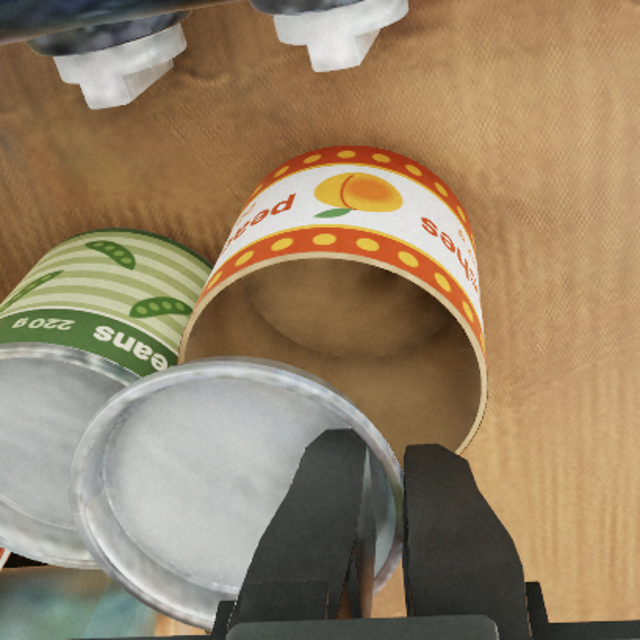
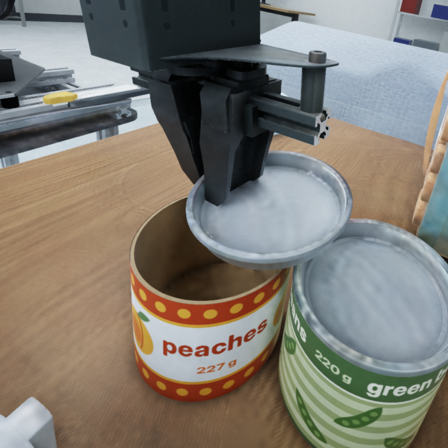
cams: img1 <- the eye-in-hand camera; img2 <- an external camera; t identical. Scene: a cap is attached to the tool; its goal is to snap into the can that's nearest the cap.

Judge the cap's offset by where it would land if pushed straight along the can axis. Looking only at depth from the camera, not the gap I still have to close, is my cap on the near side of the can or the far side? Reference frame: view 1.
It's on the far side.
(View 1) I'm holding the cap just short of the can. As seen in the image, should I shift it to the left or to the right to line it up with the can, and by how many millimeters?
To the right, 12.5 mm
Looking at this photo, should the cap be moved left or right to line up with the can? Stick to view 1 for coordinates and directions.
It should be moved right.
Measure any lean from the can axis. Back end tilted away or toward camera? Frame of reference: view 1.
toward
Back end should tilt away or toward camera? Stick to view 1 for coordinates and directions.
away
